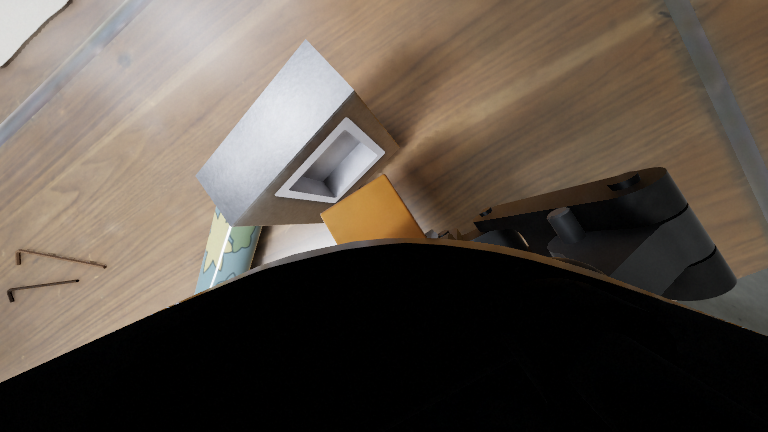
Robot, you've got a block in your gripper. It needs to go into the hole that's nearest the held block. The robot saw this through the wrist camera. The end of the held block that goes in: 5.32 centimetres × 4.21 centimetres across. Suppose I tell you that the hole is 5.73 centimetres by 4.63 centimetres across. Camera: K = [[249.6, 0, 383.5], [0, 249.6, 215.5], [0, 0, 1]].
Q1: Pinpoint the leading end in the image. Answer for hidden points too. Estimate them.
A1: [363, 200]
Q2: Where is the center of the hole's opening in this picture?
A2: [339, 170]
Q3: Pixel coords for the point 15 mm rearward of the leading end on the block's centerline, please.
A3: [375, 220]
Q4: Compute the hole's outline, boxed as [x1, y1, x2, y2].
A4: [288, 129, 377, 198]
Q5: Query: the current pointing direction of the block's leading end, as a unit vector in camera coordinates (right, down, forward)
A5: [-0.50, -0.85, 0.16]
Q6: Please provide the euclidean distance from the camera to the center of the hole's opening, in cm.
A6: 16.8 cm
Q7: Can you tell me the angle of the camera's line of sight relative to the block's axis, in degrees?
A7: 75°
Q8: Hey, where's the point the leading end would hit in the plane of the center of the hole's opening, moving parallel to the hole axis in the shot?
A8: [338, 171]
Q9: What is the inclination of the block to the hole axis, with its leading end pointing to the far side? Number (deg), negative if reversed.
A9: -2
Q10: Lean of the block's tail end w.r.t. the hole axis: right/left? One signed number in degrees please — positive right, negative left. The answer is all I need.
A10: -10
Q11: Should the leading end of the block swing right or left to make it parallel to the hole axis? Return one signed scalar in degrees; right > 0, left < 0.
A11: -10
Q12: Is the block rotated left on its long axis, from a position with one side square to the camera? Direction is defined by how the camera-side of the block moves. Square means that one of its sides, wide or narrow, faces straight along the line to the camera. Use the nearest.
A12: yes
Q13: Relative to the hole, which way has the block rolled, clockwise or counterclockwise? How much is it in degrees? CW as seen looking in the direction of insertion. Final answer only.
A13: clockwise, 8°
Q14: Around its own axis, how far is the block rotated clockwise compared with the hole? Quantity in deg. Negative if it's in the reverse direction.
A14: 8
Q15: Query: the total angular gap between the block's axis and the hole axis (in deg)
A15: 10°
